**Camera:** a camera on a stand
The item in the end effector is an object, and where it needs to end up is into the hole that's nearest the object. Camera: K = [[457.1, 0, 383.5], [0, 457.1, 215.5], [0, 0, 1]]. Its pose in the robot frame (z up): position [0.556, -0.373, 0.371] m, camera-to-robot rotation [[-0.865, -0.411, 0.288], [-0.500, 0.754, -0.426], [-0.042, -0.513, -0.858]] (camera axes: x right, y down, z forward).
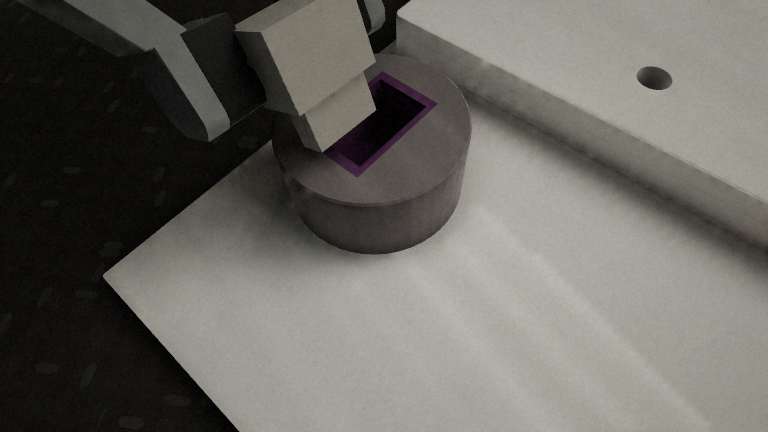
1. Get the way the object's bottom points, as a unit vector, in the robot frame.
[-0.37, 0.14, -0.92]
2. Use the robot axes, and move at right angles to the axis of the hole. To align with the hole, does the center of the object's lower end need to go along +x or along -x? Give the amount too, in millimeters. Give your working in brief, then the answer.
Move right ≈ 7.5 mm, along [-0.79, -0.61, 0.00]
Move farther from the camera ≈ 7.4 mm, along [0.61, -0.79, 0.00]
x: 7.5 × -0.79 + 7.4 × 0.61 = -1.4 mm
So: -x, 1.4 mm
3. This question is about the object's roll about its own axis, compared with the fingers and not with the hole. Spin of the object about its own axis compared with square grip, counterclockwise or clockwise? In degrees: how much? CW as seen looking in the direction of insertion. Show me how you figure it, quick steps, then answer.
Across its bottom, its midline runs from (310, 148) to (364, 107)
Square in the fingers, that would run from (310, 148) to (363, 107)
So it's rolled about 0°
So: 0°
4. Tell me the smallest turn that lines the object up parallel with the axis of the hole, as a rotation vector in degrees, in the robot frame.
[-8, -22, 0]
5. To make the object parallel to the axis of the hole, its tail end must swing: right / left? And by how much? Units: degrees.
right, 12°
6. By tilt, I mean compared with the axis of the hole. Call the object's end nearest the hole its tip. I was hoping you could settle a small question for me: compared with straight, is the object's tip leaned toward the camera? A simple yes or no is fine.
Yes
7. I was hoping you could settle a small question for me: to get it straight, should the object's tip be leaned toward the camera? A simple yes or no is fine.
No
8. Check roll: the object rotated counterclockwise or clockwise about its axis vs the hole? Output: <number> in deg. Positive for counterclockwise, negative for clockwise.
1
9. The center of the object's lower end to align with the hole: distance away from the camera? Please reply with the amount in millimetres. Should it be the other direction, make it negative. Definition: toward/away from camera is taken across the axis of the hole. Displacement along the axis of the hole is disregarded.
7.4
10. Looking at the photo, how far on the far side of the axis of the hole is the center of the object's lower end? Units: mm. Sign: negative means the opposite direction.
-7.4
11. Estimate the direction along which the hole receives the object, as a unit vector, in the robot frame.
[0.00, 0.00, -1.00]
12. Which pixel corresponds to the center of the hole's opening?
(370, 120)
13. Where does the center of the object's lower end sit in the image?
(338, 127)
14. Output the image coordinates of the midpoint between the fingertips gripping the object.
(293, 84)
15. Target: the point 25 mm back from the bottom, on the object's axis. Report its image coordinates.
(289, 9)
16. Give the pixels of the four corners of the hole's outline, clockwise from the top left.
(313, 134), (380, 79), (426, 106), (359, 166)
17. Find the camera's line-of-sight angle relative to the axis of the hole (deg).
43°
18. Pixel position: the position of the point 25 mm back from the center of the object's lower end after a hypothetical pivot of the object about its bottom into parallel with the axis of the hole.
(318, 26)
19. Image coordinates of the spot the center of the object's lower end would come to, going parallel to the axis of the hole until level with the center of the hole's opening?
(342, 148)
